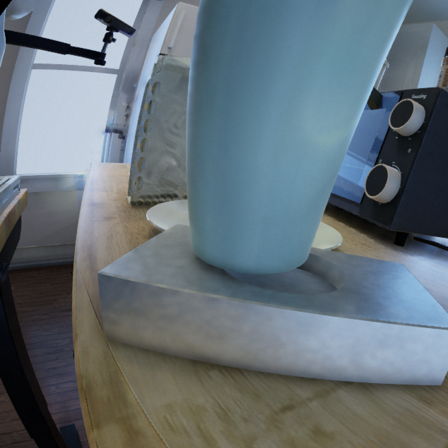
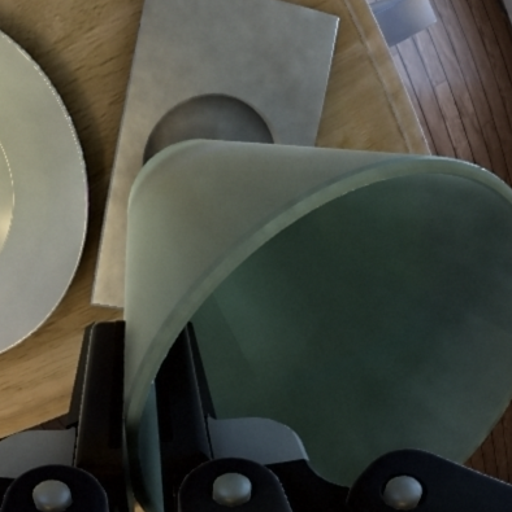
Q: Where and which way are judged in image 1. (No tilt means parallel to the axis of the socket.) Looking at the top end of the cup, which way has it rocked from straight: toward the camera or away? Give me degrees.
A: Toward the camera, 6°
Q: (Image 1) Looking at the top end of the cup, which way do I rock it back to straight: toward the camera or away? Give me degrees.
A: Away from the camera, 6°
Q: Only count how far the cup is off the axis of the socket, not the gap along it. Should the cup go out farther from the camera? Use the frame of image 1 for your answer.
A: No
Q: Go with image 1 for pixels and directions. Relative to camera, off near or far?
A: Far
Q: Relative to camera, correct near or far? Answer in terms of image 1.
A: Near
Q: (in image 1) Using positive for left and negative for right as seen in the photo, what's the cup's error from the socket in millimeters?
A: +16.5 mm
